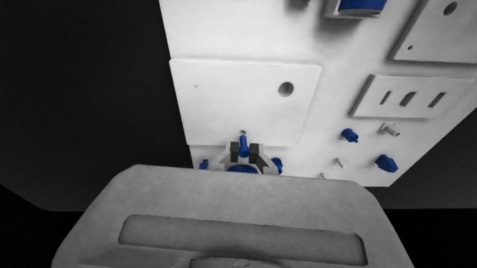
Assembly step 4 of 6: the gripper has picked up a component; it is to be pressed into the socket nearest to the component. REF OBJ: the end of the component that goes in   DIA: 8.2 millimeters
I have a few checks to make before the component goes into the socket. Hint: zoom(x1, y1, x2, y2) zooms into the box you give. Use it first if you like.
zoom(200, 90, 300, 190)
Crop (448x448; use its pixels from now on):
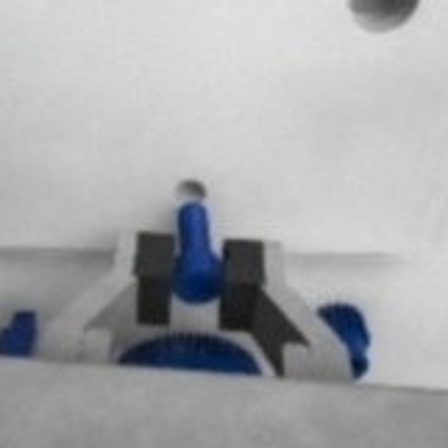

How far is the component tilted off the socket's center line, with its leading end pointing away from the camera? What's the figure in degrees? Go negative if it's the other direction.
-4.4

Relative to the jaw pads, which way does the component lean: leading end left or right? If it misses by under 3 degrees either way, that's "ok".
left

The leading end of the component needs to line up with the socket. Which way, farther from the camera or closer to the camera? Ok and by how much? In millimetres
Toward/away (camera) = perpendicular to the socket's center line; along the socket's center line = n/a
0 mm
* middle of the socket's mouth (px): (189, 193)
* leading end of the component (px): (192, 213)
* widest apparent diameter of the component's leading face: 30 px
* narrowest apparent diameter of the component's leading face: 22 px
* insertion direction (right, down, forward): [-0.02, -0.58, 0.81]
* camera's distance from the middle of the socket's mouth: 18.5 cm
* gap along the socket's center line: 9 mm
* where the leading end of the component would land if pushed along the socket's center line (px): (191, 194)
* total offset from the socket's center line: 0 mm
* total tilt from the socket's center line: 4.4 degrees
